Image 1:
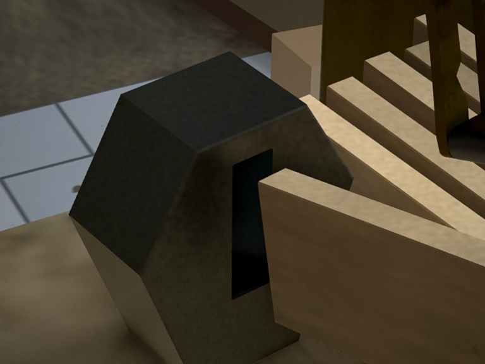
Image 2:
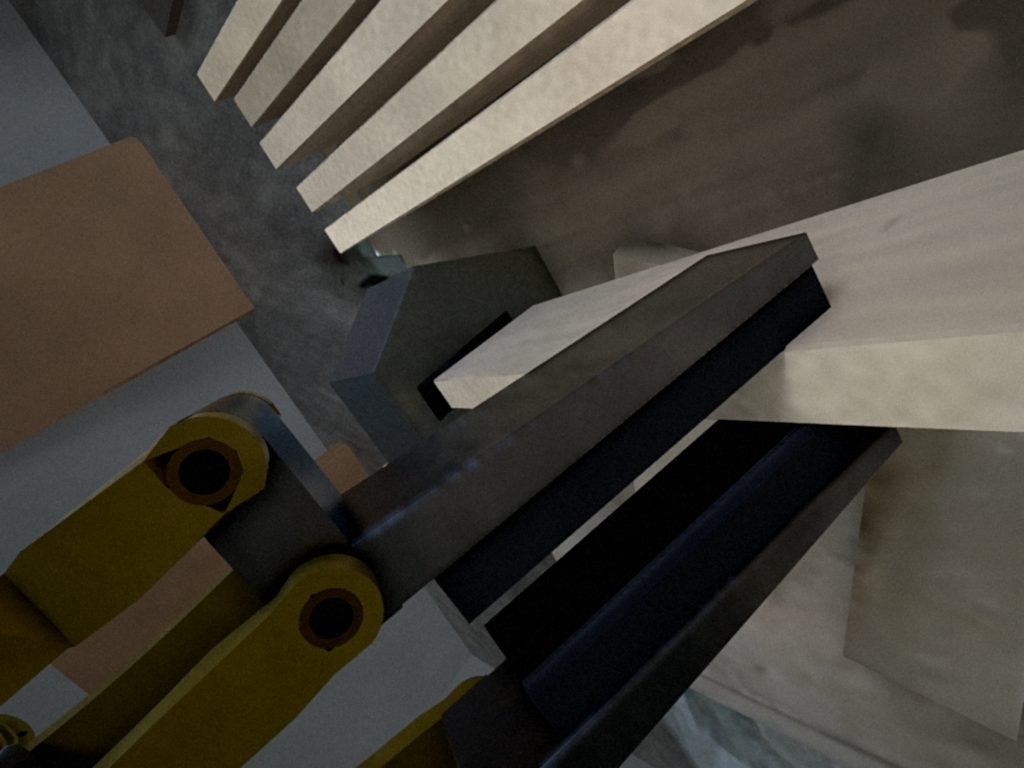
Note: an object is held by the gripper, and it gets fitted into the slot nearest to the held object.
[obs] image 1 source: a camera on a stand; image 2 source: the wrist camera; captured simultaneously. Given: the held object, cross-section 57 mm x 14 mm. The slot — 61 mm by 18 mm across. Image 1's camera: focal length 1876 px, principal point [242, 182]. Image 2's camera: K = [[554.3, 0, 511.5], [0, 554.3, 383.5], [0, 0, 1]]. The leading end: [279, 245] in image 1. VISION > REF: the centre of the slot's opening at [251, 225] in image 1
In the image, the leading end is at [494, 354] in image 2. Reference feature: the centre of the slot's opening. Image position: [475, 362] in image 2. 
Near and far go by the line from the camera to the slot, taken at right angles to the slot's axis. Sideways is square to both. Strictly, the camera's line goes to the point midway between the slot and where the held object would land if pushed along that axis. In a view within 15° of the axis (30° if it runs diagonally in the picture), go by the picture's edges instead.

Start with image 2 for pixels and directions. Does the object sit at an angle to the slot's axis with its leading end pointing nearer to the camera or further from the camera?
further
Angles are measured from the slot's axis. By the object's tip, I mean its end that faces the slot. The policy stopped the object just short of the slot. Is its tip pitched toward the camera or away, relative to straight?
Its tip is pitched away from the camera.
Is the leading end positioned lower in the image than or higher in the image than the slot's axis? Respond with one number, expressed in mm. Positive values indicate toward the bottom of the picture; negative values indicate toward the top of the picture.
-1.7
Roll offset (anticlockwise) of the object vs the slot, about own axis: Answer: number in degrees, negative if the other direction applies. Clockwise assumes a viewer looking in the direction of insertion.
-1
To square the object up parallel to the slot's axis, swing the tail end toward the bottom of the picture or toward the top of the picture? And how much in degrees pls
up, 1°
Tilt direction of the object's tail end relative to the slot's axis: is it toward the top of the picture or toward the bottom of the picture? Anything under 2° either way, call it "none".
none
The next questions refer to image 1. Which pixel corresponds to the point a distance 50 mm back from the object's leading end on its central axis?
[379, 286]
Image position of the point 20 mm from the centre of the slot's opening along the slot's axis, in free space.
[286, 252]
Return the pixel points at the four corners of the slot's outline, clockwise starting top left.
[232, 165], [272, 147], [269, 282], [231, 300]
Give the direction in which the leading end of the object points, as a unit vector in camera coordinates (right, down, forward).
[-0.66, -0.25, 0.70]
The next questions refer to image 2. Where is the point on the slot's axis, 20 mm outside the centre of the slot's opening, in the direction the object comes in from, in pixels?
[502, 357]
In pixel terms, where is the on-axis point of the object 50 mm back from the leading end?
[554, 344]
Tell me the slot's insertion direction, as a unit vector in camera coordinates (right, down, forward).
[-0.62, 0.08, 0.78]
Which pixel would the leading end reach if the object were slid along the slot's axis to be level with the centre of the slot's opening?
[474, 358]
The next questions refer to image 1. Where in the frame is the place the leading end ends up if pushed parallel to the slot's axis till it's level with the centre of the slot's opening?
[254, 226]
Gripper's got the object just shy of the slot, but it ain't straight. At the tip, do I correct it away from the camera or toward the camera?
Toward
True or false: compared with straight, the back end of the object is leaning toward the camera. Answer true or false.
true
